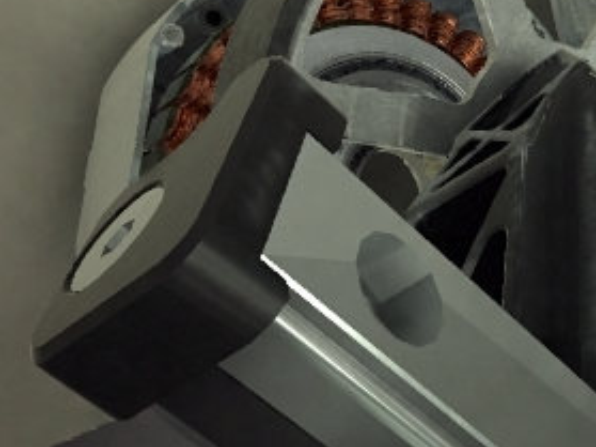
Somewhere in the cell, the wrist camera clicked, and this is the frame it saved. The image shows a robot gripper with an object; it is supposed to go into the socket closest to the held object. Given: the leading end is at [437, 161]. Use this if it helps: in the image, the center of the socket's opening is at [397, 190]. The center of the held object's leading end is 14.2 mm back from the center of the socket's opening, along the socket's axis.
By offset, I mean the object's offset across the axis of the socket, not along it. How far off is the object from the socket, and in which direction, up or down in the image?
2.3 mm up
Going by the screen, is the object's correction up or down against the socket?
The correction is down on the screen.
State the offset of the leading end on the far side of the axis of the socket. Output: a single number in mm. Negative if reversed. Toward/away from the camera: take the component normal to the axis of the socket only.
-0.2
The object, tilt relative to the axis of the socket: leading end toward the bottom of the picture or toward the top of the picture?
Up
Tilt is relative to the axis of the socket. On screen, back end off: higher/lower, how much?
Lower, 8°
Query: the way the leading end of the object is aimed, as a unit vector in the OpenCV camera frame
[-0.60, 0.11, 0.79]
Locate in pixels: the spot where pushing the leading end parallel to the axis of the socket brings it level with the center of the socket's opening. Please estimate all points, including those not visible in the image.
[392, 178]
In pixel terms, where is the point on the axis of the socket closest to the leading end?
[443, 174]
